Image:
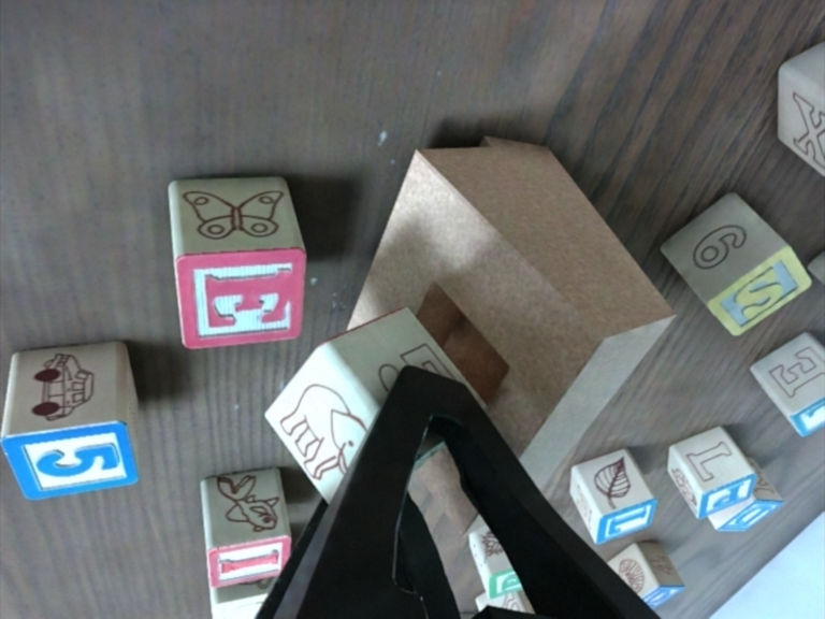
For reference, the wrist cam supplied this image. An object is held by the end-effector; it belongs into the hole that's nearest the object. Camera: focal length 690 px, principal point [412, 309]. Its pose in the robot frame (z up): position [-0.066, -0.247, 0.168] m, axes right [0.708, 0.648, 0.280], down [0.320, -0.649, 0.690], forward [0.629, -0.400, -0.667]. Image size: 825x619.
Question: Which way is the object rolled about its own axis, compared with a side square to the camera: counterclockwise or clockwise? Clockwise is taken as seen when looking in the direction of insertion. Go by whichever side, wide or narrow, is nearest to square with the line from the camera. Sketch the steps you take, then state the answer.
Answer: Across its leading end, its midline runs from [376, 339] to [454, 437]
Square to the camera, that would run from [383, 334] to [446, 442]
So it's rolled about 11° counterclockwise
Final answer: counterclockwise
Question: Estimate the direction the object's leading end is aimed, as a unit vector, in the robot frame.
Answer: [0.81, 0.24, -0.53]
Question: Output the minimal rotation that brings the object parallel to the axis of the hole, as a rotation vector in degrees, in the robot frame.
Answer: [7, -12, 5]
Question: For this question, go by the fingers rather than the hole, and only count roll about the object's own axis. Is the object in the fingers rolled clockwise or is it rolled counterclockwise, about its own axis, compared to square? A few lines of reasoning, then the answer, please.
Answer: Across its leading end, its midline runs from [376, 339] to [454, 437]
Square in the fingers, that would run from [373, 344] to [458, 433]
So it's rolled about 7° clockwise
Final answer: clockwise
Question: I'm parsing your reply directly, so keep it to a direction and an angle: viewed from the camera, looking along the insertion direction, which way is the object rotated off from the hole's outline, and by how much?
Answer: clockwise 12°
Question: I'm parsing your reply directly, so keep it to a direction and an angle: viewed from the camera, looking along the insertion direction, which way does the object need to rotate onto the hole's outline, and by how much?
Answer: counterclockwise 12°
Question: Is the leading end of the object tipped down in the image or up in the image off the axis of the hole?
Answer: up
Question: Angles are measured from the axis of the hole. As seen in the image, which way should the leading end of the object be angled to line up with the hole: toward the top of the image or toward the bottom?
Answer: bottom
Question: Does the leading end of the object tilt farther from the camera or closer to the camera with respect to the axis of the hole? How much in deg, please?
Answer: 12 degrees farther
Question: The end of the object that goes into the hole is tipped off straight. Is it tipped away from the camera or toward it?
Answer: away
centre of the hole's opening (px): [446, 365]
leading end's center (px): [414, 387]
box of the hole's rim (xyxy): [394, 278, 510, 449]
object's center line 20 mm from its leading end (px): [361, 419]
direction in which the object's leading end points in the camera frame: [0.58, -0.26, 0.77]
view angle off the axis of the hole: 50 degrees
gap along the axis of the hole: 11.3 mm
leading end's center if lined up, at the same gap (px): [411, 375]
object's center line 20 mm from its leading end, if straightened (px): [345, 409]
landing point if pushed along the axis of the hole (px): [449, 376]
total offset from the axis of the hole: 3.1 mm
